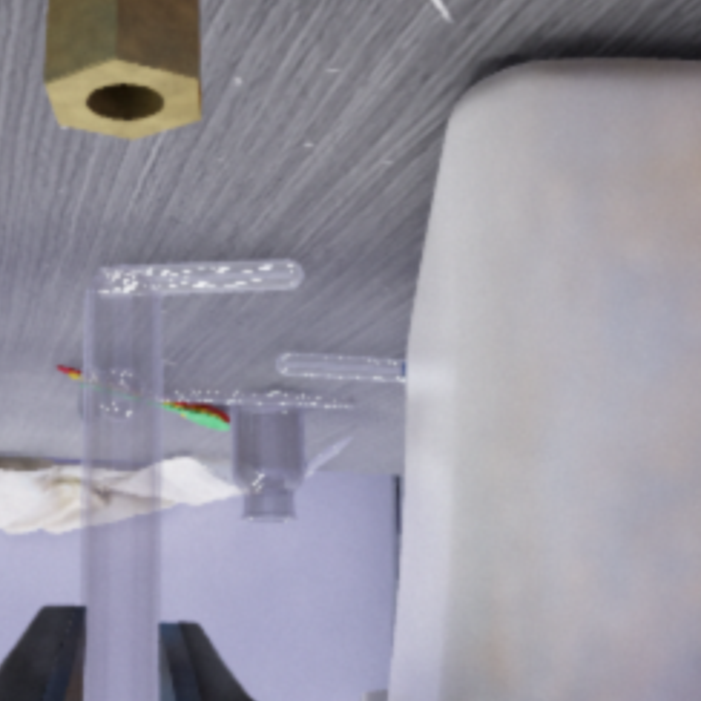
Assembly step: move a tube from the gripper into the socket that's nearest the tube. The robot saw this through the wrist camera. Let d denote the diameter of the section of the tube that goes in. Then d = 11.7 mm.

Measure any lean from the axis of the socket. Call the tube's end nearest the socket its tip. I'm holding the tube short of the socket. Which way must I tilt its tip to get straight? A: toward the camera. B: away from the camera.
A
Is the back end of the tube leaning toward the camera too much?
Yes
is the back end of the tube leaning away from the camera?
no
